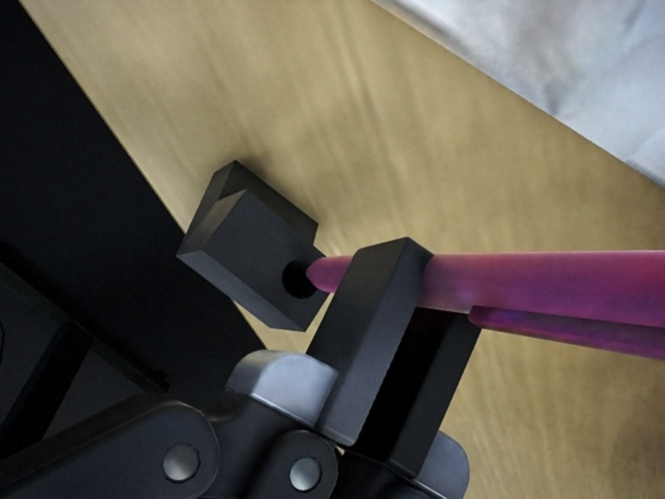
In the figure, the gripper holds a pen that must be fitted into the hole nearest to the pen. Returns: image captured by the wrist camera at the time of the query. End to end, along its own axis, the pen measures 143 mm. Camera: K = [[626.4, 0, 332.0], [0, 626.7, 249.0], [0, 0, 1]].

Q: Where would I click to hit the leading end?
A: (310, 273)

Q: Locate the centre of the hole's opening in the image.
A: (300, 279)

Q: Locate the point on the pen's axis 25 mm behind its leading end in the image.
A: (342, 275)

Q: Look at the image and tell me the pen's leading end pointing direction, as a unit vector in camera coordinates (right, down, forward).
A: [-0.37, 0.01, 0.93]

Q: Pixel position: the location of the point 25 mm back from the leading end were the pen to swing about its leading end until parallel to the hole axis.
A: (352, 270)

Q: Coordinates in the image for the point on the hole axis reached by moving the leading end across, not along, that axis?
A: (303, 278)

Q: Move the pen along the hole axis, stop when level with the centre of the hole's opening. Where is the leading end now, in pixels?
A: (307, 273)

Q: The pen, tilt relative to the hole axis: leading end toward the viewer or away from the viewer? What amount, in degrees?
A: 7 degrees away

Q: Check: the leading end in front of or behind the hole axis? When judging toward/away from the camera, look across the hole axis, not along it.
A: behind

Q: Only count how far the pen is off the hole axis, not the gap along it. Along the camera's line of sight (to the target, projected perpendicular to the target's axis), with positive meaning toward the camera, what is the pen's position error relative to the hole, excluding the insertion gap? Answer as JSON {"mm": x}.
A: {"mm": -2}

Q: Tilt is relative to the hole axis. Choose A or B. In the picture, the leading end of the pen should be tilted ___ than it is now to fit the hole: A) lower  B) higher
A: A

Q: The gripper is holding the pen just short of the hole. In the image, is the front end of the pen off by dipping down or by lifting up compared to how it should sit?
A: up
